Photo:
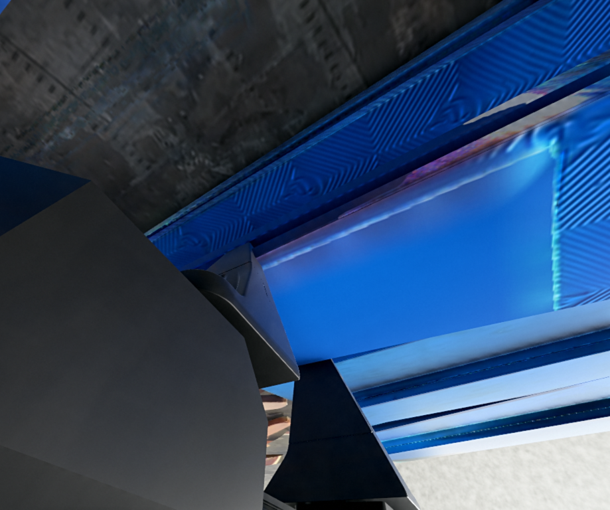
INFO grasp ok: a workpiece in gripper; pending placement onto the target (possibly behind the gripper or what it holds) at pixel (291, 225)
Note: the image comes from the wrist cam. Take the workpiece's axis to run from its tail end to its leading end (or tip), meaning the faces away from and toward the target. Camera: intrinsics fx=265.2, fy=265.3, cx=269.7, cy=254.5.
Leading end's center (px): (257,286)
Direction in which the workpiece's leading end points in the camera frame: [0.07, -0.61, 0.79]
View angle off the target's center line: 36°
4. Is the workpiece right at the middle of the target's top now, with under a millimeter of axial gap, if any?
No
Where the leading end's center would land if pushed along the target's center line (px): (258,254)
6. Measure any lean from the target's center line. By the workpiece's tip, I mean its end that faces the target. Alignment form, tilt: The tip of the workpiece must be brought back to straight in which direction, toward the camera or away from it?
The tip must be brought back 5° toward the camera.
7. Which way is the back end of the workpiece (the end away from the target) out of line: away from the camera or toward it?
Toward it
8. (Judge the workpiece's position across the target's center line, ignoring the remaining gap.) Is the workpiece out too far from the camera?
Yes
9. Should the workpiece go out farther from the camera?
No
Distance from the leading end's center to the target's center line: 28 mm
